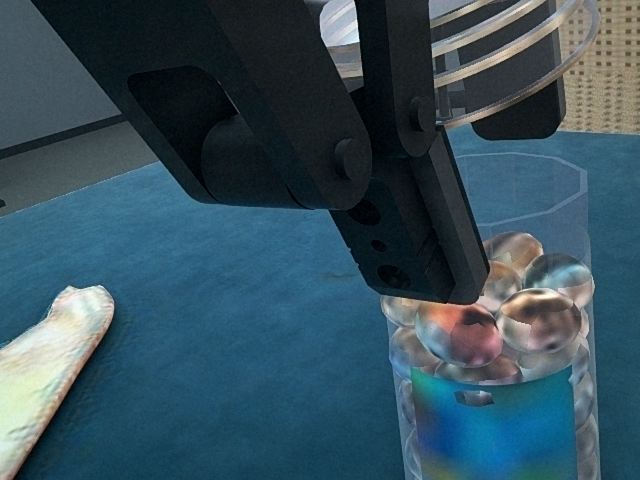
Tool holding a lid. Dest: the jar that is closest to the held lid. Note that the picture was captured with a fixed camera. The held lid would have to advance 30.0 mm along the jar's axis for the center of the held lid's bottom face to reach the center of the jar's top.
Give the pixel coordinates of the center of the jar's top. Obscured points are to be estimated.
[475, 184]

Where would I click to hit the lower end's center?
[448, 62]

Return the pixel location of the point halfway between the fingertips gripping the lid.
[481, 193]

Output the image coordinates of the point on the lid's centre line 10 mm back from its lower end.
[433, 14]

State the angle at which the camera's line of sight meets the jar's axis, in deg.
70°

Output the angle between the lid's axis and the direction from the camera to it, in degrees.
68°

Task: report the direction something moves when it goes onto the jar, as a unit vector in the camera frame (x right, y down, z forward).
[0.17, 0.90, 0.39]

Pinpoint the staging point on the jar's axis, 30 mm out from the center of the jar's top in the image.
[465, 52]

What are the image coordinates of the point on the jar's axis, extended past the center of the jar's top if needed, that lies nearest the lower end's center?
[465, 52]

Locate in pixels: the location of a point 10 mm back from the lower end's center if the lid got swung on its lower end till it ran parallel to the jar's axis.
[443, 9]

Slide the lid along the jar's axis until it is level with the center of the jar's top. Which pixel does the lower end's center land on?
[460, 203]

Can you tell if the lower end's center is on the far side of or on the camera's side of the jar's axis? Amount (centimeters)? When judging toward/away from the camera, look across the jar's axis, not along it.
camera's side, 1.1 cm

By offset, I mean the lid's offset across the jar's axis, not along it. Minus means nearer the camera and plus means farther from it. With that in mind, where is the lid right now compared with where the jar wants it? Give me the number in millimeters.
-11 mm

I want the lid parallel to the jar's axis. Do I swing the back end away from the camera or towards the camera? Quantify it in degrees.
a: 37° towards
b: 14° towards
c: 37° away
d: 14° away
d

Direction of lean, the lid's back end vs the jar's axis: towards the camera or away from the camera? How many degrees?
towards, 14°

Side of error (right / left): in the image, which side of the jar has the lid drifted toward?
Left

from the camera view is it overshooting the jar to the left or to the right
to the left
